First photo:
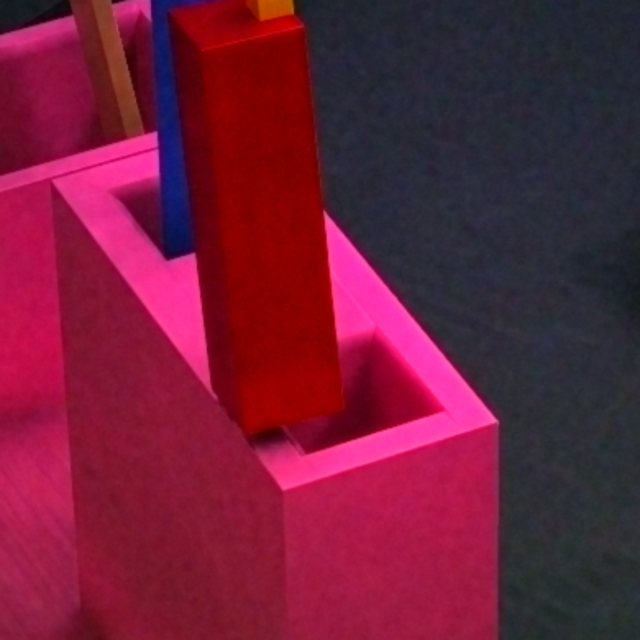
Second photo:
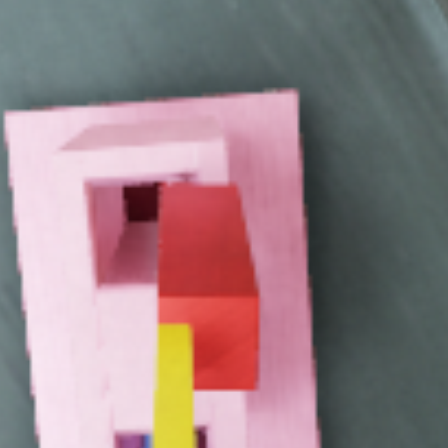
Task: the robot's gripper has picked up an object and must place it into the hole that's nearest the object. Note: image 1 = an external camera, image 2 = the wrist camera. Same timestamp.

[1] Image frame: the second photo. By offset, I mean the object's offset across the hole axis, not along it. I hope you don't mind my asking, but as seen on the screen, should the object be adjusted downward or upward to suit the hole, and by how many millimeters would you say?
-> Downward, 3 mm
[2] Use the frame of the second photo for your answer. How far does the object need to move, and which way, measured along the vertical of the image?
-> 3 mm toward the bottom
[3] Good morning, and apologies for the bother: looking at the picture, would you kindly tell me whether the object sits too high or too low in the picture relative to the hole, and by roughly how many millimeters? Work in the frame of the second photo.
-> Too high, by 3 mm
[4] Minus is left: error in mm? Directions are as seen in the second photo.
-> 10 mm
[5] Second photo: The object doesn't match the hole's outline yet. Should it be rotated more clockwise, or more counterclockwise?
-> It should be rotated more counterclockwise.
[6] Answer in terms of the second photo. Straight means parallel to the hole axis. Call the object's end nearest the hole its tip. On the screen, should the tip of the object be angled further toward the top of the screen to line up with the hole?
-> No
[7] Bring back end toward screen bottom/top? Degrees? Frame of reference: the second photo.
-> Toward screen top, 9°
